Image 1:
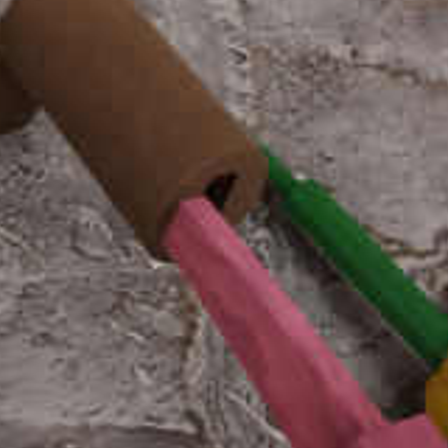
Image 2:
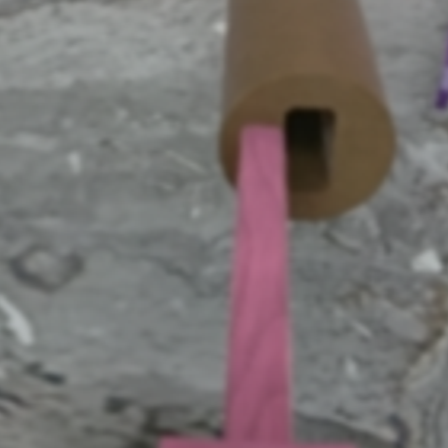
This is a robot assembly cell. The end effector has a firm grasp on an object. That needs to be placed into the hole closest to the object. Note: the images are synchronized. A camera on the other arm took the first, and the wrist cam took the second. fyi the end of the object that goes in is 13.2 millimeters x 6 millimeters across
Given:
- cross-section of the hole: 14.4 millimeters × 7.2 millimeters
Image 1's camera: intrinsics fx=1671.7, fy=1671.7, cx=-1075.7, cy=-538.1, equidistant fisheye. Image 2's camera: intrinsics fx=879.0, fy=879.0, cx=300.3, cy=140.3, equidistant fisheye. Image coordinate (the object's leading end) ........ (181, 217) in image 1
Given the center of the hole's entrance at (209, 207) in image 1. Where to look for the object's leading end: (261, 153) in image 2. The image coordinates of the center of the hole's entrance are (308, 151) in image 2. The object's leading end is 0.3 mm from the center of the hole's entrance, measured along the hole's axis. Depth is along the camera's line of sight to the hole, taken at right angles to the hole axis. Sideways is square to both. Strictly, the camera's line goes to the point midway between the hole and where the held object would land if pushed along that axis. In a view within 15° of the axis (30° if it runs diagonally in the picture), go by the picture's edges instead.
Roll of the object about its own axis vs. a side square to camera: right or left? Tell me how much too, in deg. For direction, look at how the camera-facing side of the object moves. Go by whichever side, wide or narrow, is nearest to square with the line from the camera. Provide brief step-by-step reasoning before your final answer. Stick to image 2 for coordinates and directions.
Across its leading end, its midline runs from (240, 152) to (282, 155)
Square to the camera, that would run from (240, 153) to (282, 154)
So it's rolled about 2° right
Answer: right, 2°

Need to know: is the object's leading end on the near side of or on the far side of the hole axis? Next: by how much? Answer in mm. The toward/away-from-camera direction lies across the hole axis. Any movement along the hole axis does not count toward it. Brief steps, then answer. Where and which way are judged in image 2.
Image 2: leading end at (261, 153), hole at (308, 151)
Image 1: leading end at (181, 217), hole at (209, 207)
Let g be the gap along the axis, d the offset away from image 2's camera, and s the offset to the right in image 2
s ≈ -6.7 mm
In image 2 it looks -0.4 mm out along the axis: 0.54 g + 0.84 d + 0.04 s = -0.4
In image 1 it looks -2.1 mm out along the axis: 0.87 g + 0.36 d + 0.34 s = -2.1
Solving: g = 0.4 mm, d = -0.4 mm
Answer: near side, 0.4 mm

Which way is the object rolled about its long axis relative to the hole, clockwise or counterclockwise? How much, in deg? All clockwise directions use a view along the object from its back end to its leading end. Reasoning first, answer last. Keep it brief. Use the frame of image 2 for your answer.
Across its leading end, its midline runs from (240, 152) to (282, 155)
Matched to the hole, that would run from (240, 152) to (282, 154)
So it's rolled about 2° clockwise
Answer: clockwise, 2°

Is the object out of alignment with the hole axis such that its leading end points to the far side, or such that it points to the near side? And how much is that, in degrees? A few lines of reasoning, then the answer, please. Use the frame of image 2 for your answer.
If it were straight, the object would be seen about 32° from end-on
It's seen about 31° from end-on
Its back end leans 32 - 31 = 1° to the near side, so its leading end points to the far side
Answer: far side, 1°

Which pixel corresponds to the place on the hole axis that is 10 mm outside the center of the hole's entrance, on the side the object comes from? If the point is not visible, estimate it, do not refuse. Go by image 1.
(238, 245)

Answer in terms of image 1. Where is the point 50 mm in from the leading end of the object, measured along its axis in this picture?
(329, 423)

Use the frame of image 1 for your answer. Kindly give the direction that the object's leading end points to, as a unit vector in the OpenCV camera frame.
[0.06, -0.30, 0.95]

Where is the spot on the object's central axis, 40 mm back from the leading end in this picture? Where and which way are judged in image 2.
(256, 352)

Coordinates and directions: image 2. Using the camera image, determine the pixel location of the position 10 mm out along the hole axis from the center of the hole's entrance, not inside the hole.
(312, 191)

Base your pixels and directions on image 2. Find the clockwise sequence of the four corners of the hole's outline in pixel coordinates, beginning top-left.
(285, 106), (337, 108), (329, 193), (280, 192)

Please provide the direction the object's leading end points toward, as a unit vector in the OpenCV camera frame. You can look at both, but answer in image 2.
[-0.02, -0.51, 0.86]

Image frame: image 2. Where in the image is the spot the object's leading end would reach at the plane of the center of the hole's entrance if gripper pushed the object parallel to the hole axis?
(261, 152)

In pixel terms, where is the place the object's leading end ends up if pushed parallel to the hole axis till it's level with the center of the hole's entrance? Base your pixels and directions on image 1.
(180, 216)

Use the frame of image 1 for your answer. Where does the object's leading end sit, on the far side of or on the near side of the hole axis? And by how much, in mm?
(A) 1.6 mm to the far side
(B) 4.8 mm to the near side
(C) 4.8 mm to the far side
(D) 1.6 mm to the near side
B

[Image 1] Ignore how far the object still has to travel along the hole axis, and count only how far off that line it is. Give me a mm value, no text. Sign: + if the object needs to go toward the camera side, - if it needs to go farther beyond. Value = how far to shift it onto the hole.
-4.8
